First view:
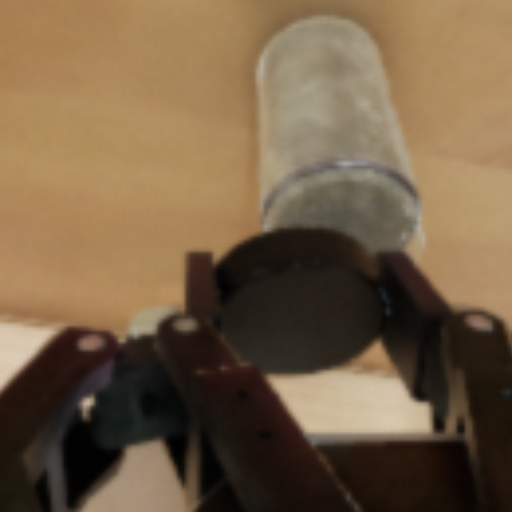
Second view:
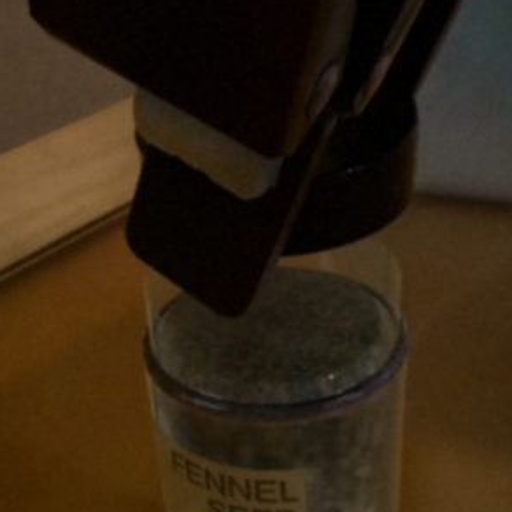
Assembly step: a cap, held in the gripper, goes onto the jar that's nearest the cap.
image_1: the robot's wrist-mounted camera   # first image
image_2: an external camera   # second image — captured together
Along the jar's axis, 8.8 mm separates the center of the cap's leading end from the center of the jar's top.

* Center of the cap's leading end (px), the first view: (291,288)
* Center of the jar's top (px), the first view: (343,252)
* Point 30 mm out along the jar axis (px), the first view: (357,349)
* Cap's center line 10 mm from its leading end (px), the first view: (297,318)
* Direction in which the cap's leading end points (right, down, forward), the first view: [-0.02, -0.68, 0.73]
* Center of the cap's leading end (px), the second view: (278,183)
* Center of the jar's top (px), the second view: (270,272)
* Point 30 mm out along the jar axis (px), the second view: (260,83)
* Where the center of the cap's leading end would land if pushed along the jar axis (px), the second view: (280,231)
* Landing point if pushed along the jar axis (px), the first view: (289,262)
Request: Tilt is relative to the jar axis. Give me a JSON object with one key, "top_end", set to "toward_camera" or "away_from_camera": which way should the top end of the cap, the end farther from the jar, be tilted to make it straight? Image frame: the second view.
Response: {"top_end": "away_from_camera"}
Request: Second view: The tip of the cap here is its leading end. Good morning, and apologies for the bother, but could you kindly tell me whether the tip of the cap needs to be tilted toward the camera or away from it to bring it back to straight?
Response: Toward
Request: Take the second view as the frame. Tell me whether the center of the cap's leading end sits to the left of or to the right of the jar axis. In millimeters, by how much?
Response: Right, 1.9 mm
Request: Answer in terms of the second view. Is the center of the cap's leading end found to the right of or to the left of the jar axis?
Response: Right
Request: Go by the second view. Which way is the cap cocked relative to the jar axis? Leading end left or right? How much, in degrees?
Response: Right, 1°
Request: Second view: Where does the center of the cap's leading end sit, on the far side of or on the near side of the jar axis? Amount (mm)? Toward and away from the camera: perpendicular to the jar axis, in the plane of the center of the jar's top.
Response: Far side, 14.3 mm
